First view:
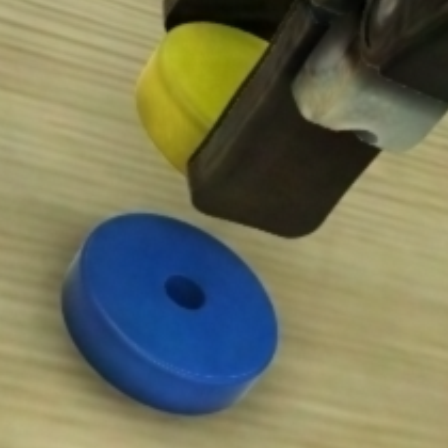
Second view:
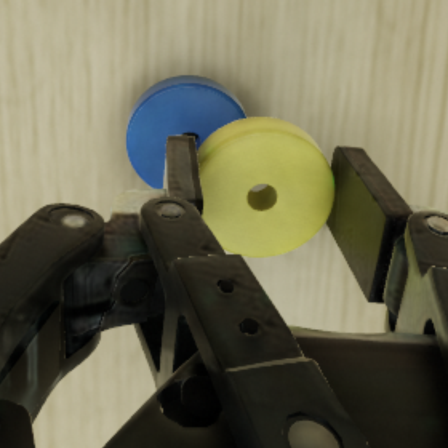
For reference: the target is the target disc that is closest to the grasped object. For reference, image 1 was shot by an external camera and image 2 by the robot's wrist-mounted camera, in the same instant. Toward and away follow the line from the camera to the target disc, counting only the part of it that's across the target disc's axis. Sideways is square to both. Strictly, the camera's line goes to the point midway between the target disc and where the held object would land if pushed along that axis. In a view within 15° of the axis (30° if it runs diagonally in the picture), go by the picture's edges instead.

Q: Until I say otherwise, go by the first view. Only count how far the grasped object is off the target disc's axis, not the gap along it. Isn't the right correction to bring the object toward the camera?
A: Yes
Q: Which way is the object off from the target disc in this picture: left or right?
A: left
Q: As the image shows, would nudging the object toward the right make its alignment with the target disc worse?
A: No
